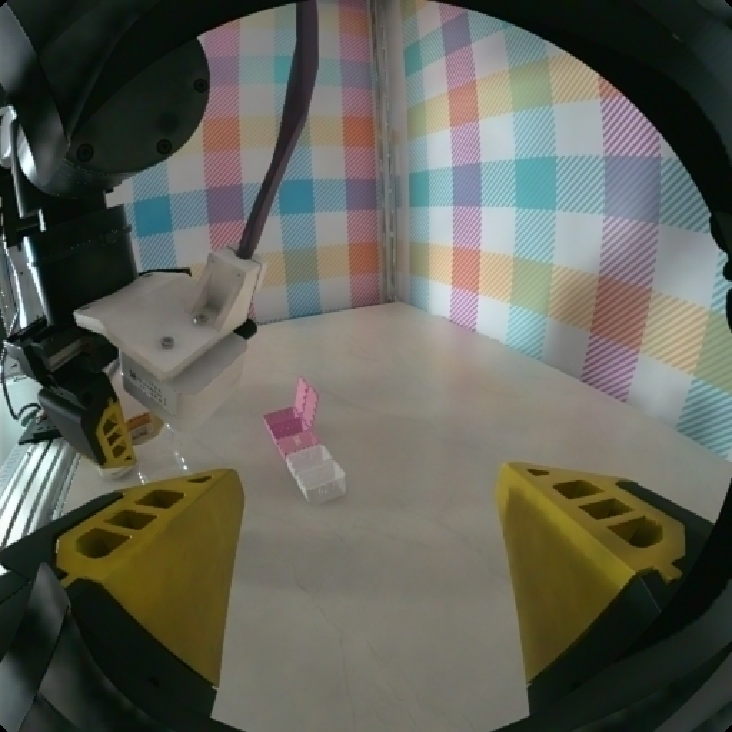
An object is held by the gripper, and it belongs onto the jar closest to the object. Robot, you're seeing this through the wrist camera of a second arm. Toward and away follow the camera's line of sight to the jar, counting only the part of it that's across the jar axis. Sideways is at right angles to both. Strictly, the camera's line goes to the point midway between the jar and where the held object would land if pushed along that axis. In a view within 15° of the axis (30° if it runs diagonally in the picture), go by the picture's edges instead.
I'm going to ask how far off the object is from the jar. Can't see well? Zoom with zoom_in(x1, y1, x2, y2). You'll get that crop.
zoom_in(80, 360, 230, 510)
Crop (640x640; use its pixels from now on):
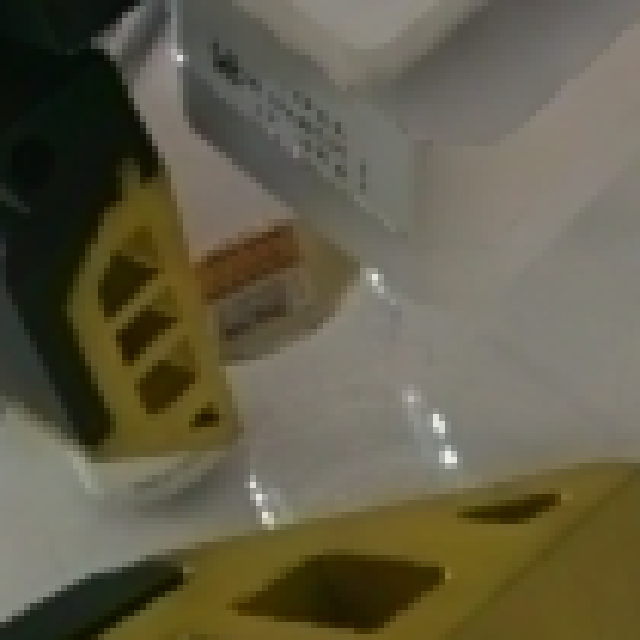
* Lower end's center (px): (295, 358)
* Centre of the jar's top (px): (337, 435)
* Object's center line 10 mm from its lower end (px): (272, 309)
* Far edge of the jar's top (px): (316, 387)
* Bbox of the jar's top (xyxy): [247, 375, 429, 502]
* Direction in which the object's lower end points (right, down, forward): [0.03, 0.86, 0.51]
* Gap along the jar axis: 15.8 mm
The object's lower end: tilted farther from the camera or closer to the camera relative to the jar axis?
Farther
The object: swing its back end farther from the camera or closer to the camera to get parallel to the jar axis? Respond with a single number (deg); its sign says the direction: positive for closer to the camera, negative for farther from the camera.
-5
